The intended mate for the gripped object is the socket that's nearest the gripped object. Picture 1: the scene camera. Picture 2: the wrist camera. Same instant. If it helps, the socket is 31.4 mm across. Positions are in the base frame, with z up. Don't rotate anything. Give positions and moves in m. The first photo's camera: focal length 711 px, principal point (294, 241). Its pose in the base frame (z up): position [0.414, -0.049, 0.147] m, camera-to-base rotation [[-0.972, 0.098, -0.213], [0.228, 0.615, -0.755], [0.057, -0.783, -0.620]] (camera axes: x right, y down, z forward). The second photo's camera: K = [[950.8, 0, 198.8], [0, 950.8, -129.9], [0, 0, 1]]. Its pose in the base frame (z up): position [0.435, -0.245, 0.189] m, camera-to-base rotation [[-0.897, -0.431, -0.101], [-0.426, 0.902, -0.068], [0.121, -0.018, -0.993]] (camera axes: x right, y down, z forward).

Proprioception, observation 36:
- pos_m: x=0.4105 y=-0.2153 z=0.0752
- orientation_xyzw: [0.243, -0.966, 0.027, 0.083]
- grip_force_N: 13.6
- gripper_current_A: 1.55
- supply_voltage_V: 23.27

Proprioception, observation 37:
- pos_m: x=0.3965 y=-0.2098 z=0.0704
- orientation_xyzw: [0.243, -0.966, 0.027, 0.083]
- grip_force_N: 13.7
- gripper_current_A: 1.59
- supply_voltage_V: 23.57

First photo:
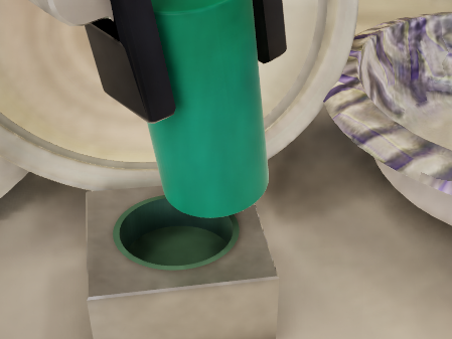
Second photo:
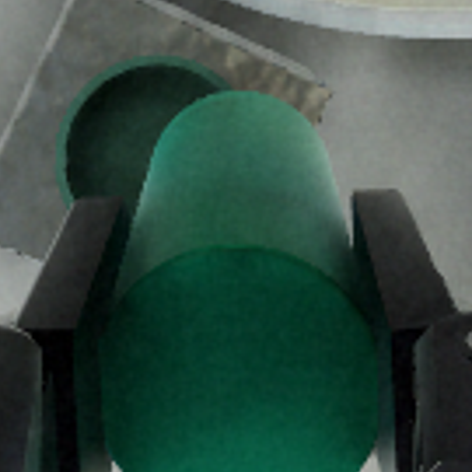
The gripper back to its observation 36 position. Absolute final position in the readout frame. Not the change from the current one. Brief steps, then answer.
Now at x=0.3965 y=-0.2098 z=0.0704
Move by x=0.0140 y=-0.0055 z=0.0048
x: 0.3965 + 0.0140 = 0.4105
y: -0.2098 - 0.0055 = -0.2153
z: 0.0704 + 0.0048 = 0.0752
=> x=0.4105 y=-0.2153 z=0.0752
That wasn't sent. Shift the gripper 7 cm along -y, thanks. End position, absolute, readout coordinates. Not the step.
x=0.3965 y=-0.2798 z=0.0704
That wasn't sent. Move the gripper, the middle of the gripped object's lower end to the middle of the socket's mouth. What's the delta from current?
x=0.0119 y=0.0046 z=-0.0118
